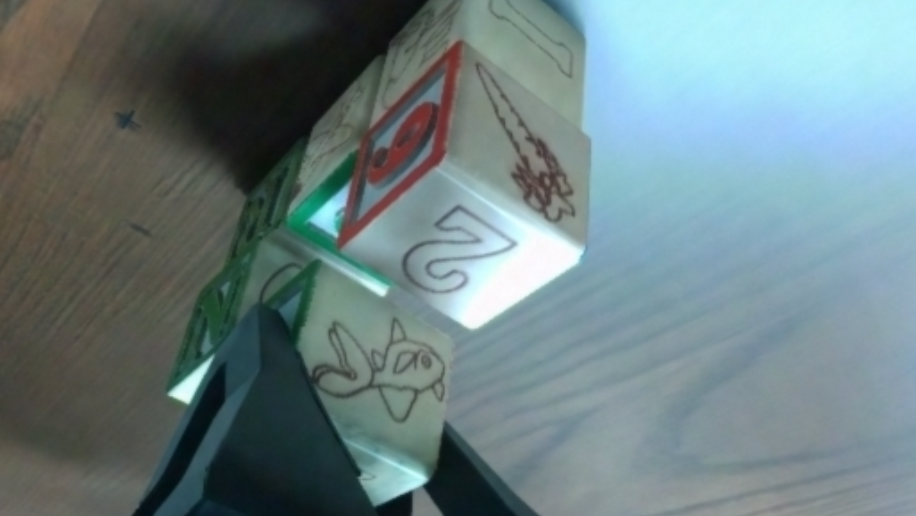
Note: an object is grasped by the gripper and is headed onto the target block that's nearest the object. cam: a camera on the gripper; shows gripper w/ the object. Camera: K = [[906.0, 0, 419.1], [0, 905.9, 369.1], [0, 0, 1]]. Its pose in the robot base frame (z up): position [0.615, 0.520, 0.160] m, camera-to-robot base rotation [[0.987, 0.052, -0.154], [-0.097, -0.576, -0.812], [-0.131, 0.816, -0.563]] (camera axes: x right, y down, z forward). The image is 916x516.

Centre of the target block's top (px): (378, 225)
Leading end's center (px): (344, 330)
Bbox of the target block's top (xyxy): [279, 145, 480, 292]
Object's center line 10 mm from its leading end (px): (333, 374)
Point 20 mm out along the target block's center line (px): (362, 299)
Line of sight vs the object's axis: 54.4°
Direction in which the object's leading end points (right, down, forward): [0.14, -0.82, 0.56]
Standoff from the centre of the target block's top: 31.0 mm
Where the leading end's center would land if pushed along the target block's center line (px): (371, 210)
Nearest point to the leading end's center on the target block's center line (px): (352, 344)
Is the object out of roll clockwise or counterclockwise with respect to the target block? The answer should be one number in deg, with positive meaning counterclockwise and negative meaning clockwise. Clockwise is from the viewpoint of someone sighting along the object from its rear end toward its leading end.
-0.8
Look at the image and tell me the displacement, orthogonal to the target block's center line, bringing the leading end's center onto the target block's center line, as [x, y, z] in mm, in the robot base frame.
[0.9, -4.3, 0.0]
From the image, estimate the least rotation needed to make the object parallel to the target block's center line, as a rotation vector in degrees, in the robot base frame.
[0, 0, 0]
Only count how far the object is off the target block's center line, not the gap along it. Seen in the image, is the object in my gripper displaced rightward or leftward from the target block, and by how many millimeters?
Leftward, 2.1 mm
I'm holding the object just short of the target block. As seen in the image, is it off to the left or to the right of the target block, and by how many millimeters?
To the left, 2.1 mm
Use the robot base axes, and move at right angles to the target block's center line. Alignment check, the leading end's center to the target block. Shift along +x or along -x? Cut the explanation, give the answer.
+x
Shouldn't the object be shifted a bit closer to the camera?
No
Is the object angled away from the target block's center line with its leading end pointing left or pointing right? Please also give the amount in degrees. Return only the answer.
0.4° right
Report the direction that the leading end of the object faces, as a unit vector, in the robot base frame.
[0.01, 0.00, -1.00]
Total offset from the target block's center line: 4.4 mm
